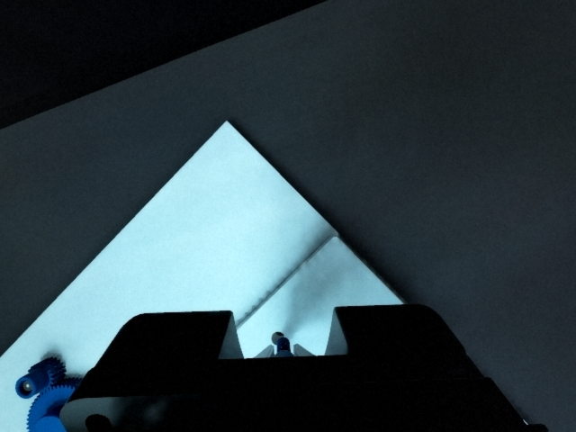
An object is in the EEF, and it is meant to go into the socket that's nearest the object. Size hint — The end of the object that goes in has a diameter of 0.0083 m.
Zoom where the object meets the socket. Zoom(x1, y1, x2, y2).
zoom(240, 290, 340, 390)
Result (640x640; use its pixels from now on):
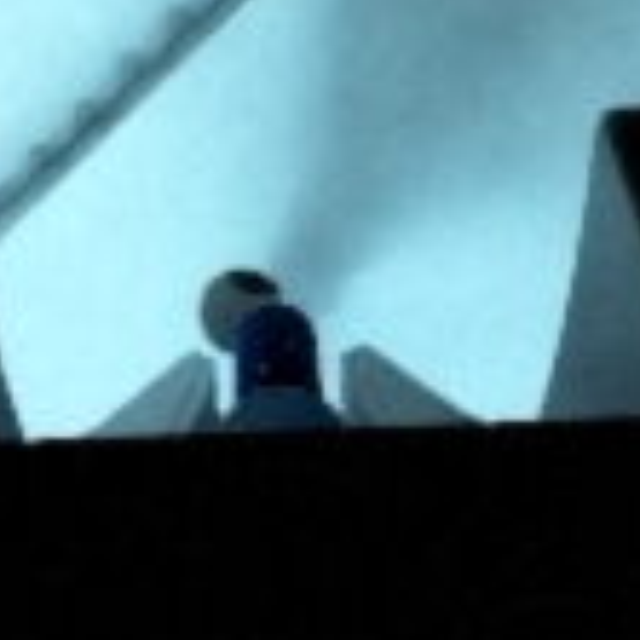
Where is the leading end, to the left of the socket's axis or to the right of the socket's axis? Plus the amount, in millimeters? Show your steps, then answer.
Leading end at (274, 342), socket at (242, 313)
Gap along the axis ≈ 6.6 mm
Pushed straight in, it lands at (282, 312)
Its miss has a component of 38.1 px to the right
Scale that way ≈ 9.78 px/mm
Offset = 38.1 / 9.78 = 3.9 mm
=> 3.9 mm right
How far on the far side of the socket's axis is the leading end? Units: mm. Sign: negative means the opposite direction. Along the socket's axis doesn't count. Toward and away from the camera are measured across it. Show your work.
Leading end at (274, 342), socket at (242, 313)
Gap along the axis ≈ 6.6 mm
Pushed straight in, it lands at (282, 312)
Its miss has a component of 12.7 px nearer to the camera
Scale that way ≈ 9.62 px/mm
Offset = 12.7 / 9.62 = 1.3 mm
=> -1.3
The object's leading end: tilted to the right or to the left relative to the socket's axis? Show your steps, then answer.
Leading end at (274, 342)
10 mm back along its center line: (277, 394)
If it were straight, that would be at (262, 393)
The difference has a component of 14.0 px to the right
At about 10.83 px/mm, that's 14.0 / 10.83 = 1.3 mm
Its back end leans asin(1.3 / 10) = 7° that way, so its leading end points to the left
=> left
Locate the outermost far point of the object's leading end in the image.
(264, 383)
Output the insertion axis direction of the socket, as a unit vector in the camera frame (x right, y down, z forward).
[0.09, 0.00, 1.00]
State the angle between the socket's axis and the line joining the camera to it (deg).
26
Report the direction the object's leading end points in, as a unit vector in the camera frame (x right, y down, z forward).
[-0.04, -0.01, 1.00]
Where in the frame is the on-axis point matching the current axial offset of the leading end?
(233, 343)
